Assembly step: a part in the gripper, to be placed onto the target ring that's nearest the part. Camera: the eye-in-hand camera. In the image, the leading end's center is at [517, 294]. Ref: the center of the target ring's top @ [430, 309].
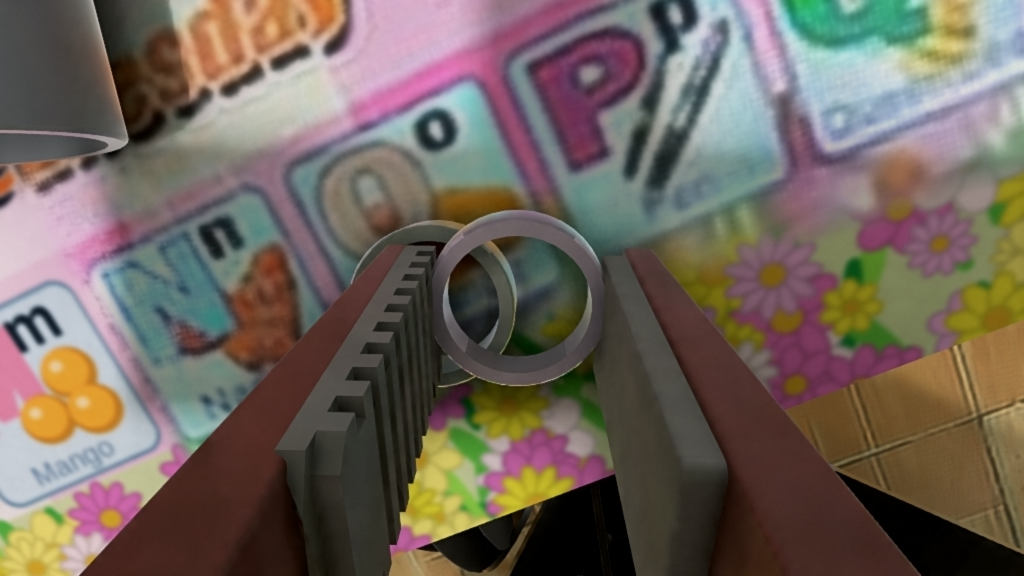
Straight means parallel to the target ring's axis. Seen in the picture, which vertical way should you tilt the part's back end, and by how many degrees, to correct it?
Up, 9°
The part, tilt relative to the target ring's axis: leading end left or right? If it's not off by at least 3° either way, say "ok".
ok
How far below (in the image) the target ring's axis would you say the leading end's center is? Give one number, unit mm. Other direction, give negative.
-2.7
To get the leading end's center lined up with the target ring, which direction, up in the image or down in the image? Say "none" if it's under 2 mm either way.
Down
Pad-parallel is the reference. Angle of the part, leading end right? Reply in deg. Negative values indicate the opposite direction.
0
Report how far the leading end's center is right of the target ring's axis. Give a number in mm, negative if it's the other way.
12.6
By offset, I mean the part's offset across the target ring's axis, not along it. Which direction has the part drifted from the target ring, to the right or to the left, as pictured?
It has drifted to the right.
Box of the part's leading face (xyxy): [431, 209, 604, 369]
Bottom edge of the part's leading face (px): [517, 370]
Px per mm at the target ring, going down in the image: 6.7
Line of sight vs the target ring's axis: 18°
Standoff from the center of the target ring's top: 2.1 mm
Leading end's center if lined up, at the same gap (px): [428, 312]
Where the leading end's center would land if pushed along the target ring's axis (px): [518, 291]
